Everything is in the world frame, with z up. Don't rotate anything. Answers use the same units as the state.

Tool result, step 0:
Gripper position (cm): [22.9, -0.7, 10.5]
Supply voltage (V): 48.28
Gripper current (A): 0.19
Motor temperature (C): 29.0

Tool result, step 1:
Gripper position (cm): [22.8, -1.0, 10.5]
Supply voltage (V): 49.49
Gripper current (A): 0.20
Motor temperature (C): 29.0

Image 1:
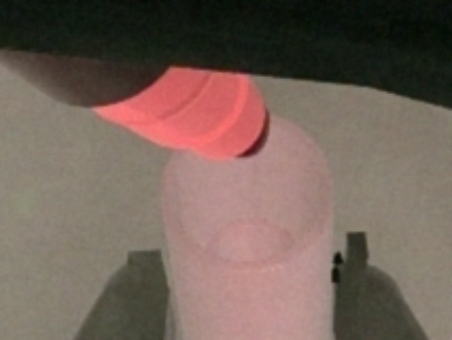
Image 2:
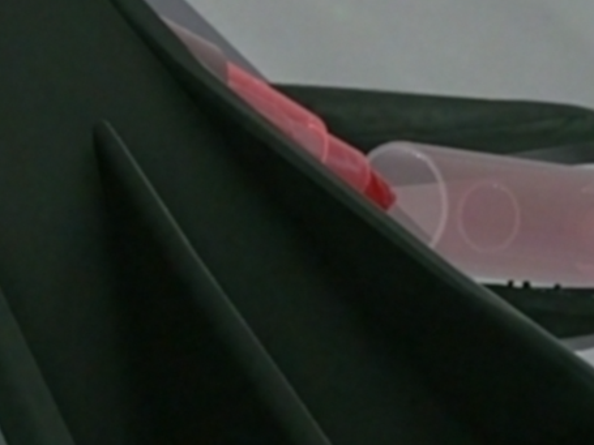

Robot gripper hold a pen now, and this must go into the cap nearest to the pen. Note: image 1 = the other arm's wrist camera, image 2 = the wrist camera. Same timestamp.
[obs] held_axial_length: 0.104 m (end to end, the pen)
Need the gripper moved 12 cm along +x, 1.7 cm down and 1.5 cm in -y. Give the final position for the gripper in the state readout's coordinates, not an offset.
[34.8, -2.5, 8.8]
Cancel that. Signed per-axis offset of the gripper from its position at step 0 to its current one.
[-0.1, -0.3, 0.0]
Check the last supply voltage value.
49.49 V
